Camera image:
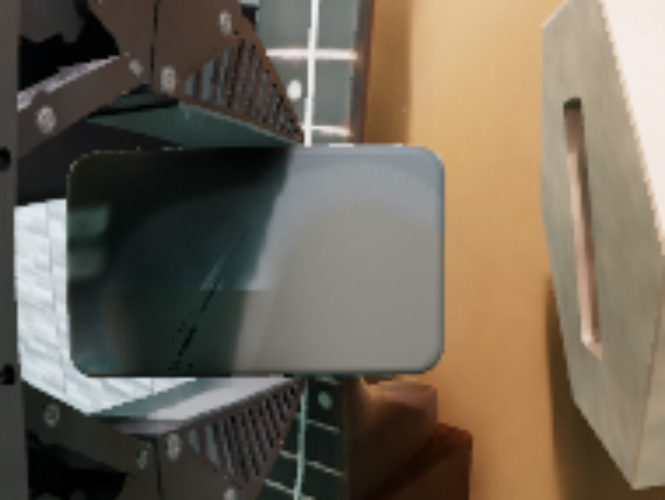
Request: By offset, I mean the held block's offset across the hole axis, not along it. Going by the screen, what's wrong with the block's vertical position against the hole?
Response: It's low
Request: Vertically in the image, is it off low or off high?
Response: Low
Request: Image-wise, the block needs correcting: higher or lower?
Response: Higher
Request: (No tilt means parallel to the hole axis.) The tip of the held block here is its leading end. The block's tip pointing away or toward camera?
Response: away
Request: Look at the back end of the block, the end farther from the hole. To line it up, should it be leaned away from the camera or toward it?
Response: Away
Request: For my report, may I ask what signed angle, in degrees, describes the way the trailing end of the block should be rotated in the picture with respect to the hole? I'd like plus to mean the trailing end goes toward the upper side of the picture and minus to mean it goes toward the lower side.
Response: -7.0°
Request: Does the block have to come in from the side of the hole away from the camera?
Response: Yes
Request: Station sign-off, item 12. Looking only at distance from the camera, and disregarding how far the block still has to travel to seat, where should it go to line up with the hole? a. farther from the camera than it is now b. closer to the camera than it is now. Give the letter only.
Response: b
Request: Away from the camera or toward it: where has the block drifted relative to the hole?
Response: Away from it
